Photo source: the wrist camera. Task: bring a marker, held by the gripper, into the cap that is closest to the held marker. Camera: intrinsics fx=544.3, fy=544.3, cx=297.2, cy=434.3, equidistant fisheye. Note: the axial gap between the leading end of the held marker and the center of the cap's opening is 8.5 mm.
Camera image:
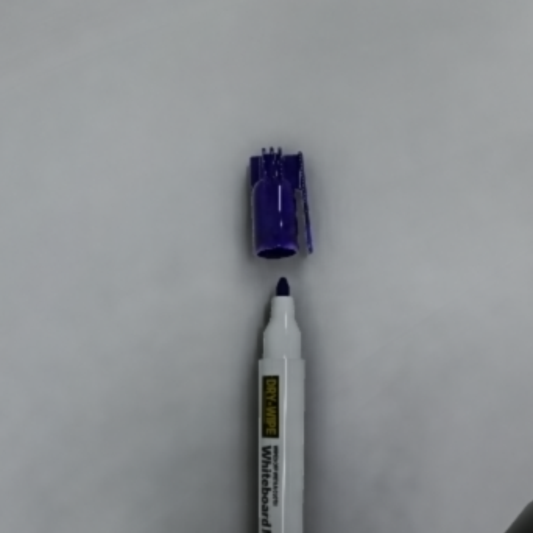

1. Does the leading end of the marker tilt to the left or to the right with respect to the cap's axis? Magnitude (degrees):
3.7° right
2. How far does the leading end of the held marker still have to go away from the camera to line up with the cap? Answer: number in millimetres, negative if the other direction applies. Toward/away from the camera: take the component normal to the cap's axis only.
0.0
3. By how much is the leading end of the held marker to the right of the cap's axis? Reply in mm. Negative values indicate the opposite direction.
+1.7
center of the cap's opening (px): [276, 253]
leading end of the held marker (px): [282, 276]
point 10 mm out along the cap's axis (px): [278, 281]
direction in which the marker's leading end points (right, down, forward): [0.01, -1.00, -0.04]
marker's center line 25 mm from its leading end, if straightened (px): [286, 349]
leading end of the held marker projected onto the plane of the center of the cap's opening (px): [281, 252]
